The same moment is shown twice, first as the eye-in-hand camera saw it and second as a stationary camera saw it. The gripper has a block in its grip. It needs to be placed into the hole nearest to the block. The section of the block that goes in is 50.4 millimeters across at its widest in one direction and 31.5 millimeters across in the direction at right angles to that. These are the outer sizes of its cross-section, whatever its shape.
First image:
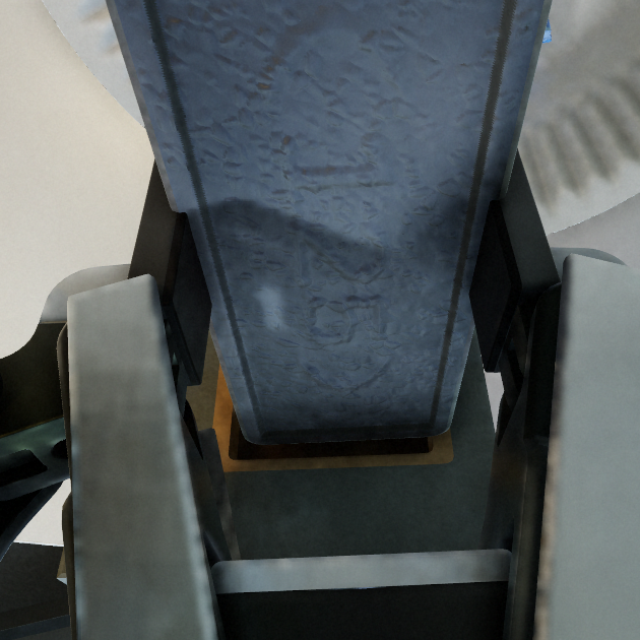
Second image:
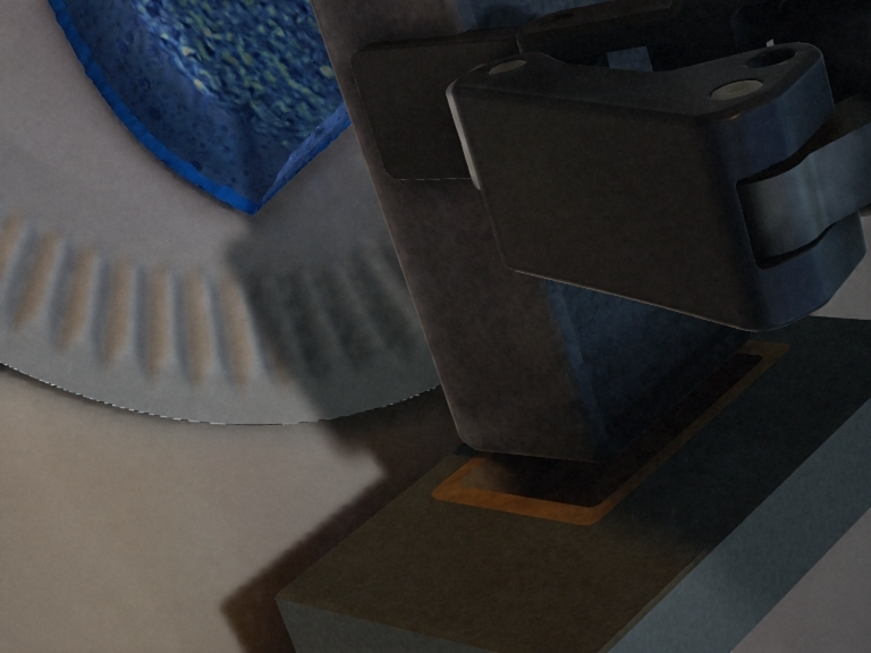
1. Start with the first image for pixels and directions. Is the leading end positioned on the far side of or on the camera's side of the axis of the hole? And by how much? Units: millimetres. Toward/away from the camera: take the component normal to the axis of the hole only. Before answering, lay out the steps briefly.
The first image: leading end at (344, 389), hole at (329, 399)
The second image: leading end at (615, 397), hole at (612, 419)
Let g be the gap along the axis, d the offset away from the first image's camera, and s the offset to the right in the first image
s ≈ 4.1 mm
In the first image it looks 2.1 mm out along the axis: 0.49 g + 0.87 d - 0.02 s = 2.1
In the second image it looks 3.7 mm out along the axis: 0.9 g + 0.29 d + 0.33 s = 3.7
Solving: g = 2.2 mm, d = 1.3 mm
Answer: Far side, 1.3 mm
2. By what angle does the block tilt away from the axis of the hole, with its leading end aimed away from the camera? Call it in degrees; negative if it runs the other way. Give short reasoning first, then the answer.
Leading end at (344, 389)
50 mm back along its center line: (339, 256)
If it were straight, that would be at (334, 260)
The difference has a component of 4.1 px away from the camera
At about 3.8 px/mm, that's 4.1 / 3.8 = 1.1 mm
Its tail end leans asin(1.1 / 50) = 1° that way, so its leading end points towards the camera
Answer: -1
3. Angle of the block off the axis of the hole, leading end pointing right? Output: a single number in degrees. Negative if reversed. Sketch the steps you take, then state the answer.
Leading end at (344, 389)
50 mm back along its center line: (339, 256)
If it were straight, that would be at (334, 260)
The difference has a component of 5.7 px right
At about 5.1 px/mm, that's 5.7 / 5.1 = 1.1 mm
Its tail end leans asin(1.1 / 50) = 1° that way, so its leading end points left
Answer: -1
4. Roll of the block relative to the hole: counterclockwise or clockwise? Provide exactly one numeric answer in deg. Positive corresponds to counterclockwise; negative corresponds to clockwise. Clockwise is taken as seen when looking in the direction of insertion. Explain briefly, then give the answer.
Across its leading end, its midline runs from (254, 394) to (434, 384)
Matched to the hole, that would run from (254, 392) to (434, 386)
So it's rolled about 1° counterclockwise
Answer: 1
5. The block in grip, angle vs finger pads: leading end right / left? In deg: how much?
Right, 1 deg
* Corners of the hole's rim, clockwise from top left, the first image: (237, 352), (421, 344), (434, 453), (227, 460)
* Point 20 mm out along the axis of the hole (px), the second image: (581, 319)
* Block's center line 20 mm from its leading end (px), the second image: (584, 295)
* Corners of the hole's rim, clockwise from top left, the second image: (454, 485), (626, 343), (767, 355), (595, 508)
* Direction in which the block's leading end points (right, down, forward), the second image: [0.30, 0.89, 0.35]
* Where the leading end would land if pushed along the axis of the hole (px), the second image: (618, 407)
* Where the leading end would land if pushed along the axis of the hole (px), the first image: (344, 393)
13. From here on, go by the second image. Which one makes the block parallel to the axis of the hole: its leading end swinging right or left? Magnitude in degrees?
0 deg
